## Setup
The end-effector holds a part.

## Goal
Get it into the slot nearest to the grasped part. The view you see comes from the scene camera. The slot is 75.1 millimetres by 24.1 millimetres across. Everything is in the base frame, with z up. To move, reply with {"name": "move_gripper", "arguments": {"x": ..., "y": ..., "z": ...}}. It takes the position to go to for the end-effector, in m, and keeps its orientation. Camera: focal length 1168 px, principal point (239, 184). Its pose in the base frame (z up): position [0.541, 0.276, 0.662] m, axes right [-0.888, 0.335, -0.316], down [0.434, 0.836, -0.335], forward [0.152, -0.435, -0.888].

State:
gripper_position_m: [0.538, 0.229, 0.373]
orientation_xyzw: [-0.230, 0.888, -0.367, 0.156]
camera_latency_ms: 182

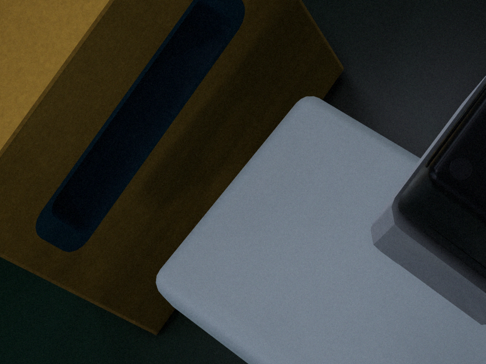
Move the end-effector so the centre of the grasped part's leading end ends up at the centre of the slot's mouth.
{"name": "move_gripper", "arguments": {"x": 0.551, "y": 0.202, "z": 0.388}}

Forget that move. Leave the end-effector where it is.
{"name": "move_gripper", "arguments": {"x": 0.538, "y": 0.229, "z": 0.373}}
